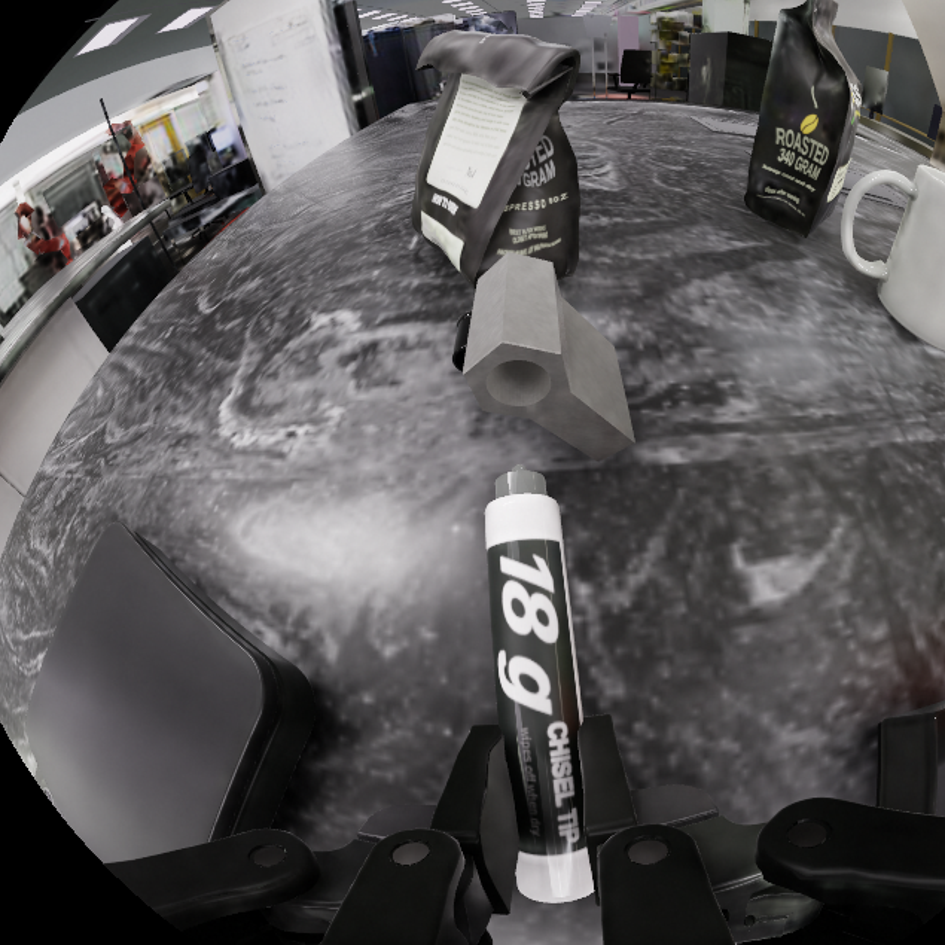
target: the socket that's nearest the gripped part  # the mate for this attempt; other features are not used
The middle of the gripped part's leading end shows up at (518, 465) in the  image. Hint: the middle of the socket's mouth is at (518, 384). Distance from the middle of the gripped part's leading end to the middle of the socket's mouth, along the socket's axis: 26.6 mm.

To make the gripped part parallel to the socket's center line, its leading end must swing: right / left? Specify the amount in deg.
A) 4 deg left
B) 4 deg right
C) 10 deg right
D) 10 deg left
B
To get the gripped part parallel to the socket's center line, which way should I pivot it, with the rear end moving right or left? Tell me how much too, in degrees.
4 deg left
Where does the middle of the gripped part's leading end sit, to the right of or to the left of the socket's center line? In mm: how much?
0 mm
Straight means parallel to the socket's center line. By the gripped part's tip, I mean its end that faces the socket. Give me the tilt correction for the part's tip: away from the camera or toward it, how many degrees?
Away from the camera, 8°
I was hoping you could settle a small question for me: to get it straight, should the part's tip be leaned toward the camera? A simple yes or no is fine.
No
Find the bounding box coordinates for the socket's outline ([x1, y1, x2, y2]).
[486, 360, 551, 406]
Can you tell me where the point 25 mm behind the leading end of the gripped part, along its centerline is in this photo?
(526, 563)
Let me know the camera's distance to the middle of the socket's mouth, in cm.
12.2 cm
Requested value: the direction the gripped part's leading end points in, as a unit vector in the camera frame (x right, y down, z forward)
[-0.10, -0.86, 0.51]
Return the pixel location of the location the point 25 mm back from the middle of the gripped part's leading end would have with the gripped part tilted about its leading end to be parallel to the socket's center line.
(519, 559)
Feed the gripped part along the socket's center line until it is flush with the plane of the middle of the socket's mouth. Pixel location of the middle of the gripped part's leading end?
(519, 388)
